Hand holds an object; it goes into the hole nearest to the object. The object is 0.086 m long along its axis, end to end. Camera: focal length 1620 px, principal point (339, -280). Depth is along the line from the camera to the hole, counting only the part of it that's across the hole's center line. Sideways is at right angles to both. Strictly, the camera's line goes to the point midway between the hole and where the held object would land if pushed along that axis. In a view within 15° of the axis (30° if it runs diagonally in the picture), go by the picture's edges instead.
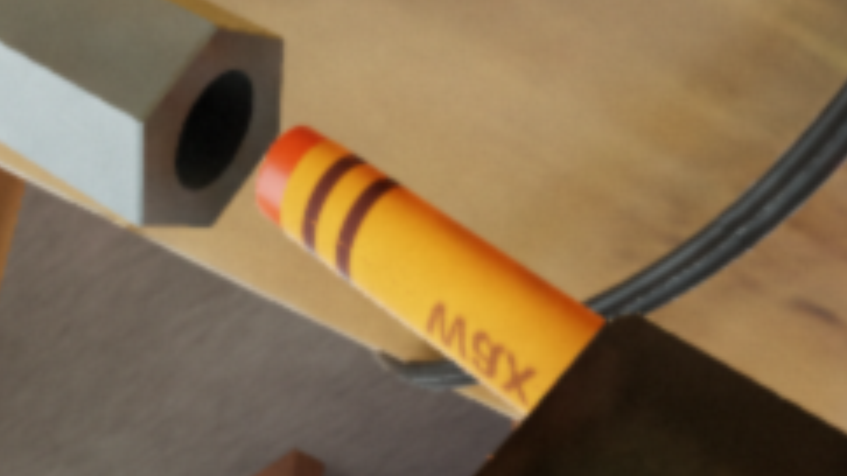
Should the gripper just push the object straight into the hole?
Not yet. Swing the object's tail end 5 degrees up in the image and 12 degrees farther from the camera, pivoting on its leading end. Then guide it straight in.

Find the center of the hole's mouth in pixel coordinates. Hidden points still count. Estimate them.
(215, 130)

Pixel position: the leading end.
(283, 167)

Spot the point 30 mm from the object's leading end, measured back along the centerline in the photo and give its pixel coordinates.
(522, 336)

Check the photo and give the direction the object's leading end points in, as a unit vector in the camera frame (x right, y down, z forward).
[-0.63, -0.22, 0.74]

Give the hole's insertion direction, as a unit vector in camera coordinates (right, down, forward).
[-0.78, -0.26, 0.57]

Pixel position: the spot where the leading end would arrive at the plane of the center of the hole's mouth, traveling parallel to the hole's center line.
(212, 128)

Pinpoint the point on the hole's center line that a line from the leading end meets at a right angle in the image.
(286, 169)
